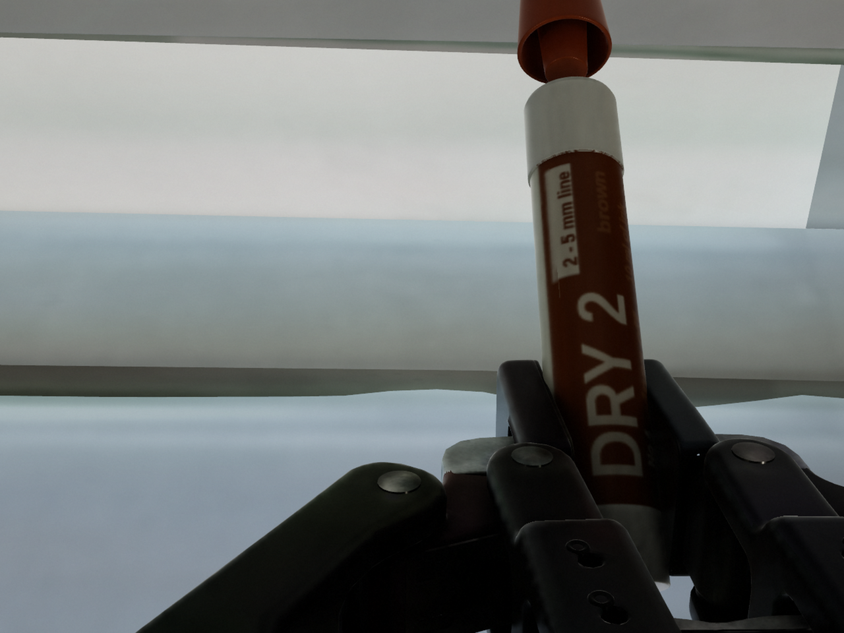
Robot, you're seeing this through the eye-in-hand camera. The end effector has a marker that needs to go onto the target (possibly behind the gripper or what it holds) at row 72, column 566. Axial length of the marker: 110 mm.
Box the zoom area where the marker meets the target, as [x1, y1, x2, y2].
[450, 20, 670, 240]
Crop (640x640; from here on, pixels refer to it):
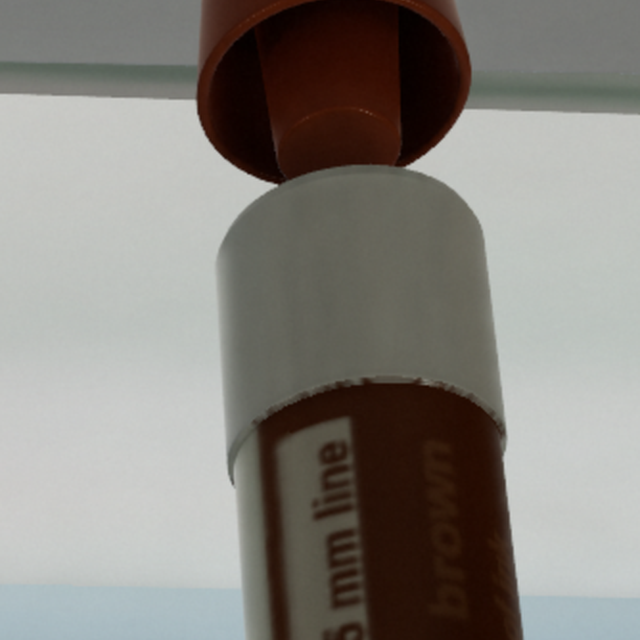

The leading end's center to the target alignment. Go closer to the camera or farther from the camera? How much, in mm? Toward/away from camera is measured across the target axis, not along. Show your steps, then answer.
Leading end at [347, 245], target at [339, 154]
Gap along the axis ≈ 8.2 mm
Pushed straight on, it lands at [337, 153]
Its miss has a component of 1.0 px closer to the camera
Scale that way ≈ 10.33 px/mm
Offset = 1.0 / 10.33 = 0.1 mm
=> Farther, 0.1 mm

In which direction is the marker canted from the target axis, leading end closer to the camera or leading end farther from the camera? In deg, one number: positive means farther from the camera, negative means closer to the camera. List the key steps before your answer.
If it were straight, the marker would be seen about 49° from end-on
It's seen about 53° from end-on
Its rear end leans 53 - 49 = 4° farther from the camera, so its leading end points closer to the camera
=> -4
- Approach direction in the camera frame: [0.00, -0.87, 0.49]
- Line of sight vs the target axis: 47°
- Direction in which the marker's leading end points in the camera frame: [-0.01, -0.91, 0.42]
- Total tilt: 4°
